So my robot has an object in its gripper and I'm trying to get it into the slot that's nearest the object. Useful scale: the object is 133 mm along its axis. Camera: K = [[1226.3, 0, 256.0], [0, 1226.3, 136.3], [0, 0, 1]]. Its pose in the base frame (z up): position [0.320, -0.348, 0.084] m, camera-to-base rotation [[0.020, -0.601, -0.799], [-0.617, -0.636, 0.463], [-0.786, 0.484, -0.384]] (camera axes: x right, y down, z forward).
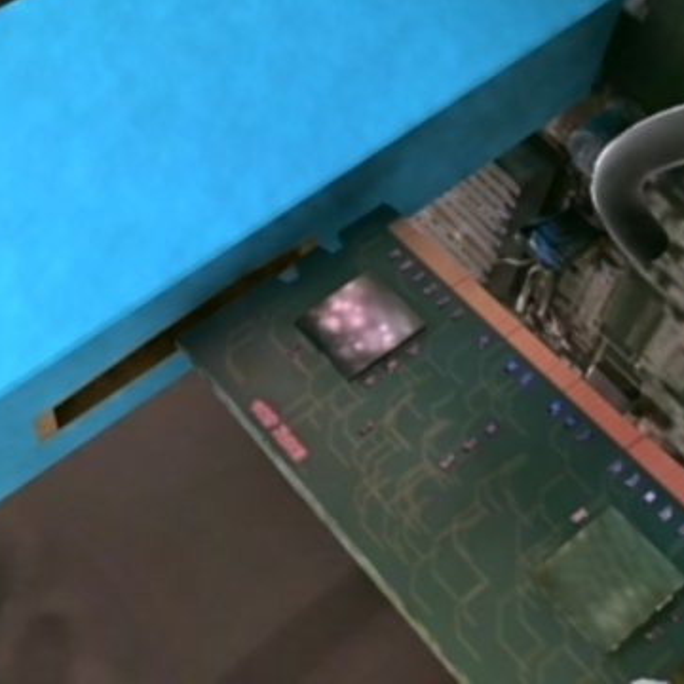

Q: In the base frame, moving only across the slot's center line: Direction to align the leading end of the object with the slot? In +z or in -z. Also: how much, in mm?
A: +z, 13.1 mm
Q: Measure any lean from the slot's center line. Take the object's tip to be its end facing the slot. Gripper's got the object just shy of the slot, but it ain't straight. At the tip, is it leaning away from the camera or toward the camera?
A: Away
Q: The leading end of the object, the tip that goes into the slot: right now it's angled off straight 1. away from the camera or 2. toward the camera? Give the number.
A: 1
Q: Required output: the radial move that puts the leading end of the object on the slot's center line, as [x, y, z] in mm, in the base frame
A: [-3.2, 0.0, 13.1]
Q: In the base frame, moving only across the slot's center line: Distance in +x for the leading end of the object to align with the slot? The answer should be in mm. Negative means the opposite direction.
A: -3.2
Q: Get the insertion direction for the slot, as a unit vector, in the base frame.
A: [0.01, 1.00, 0.00]
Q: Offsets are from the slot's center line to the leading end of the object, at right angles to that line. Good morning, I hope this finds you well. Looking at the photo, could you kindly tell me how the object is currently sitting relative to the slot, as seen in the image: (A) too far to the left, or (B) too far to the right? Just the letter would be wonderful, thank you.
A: B
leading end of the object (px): (284, 269)
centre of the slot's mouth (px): (183, 331)
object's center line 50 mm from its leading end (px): (614, 612)
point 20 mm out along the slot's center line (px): (294, 465)
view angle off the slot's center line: 67°
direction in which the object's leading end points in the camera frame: [-0.60, -0.58, 0.56]
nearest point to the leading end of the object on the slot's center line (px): (194, 344)
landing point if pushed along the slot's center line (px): (273, 257)
